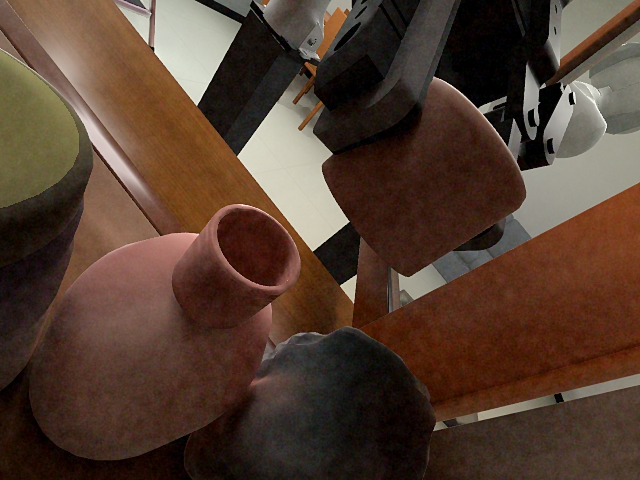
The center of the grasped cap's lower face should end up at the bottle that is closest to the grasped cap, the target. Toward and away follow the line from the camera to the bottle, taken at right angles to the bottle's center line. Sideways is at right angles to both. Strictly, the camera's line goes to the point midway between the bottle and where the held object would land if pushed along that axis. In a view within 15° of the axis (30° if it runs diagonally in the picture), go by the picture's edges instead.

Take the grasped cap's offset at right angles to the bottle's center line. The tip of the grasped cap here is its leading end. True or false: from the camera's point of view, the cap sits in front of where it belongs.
False
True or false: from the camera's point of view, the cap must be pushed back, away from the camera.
False
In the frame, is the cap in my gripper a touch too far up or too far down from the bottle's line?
down
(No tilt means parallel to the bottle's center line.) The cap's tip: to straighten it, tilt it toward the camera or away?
Away, by 9.8°.
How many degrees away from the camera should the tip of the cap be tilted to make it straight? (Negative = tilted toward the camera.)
9.8°
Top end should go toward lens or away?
toward
